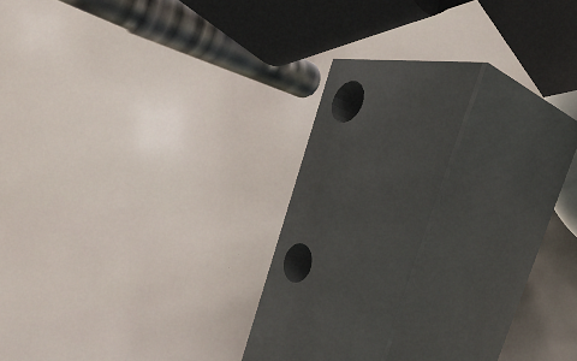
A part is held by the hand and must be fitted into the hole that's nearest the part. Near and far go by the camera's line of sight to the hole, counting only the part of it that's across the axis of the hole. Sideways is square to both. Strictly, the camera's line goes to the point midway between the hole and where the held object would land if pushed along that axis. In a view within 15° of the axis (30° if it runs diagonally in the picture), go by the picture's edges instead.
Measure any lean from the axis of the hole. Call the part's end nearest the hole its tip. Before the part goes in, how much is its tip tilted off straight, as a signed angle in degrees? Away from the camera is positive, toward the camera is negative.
-2°

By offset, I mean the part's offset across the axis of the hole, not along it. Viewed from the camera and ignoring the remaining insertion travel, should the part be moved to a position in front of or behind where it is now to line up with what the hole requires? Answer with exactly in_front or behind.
in_front
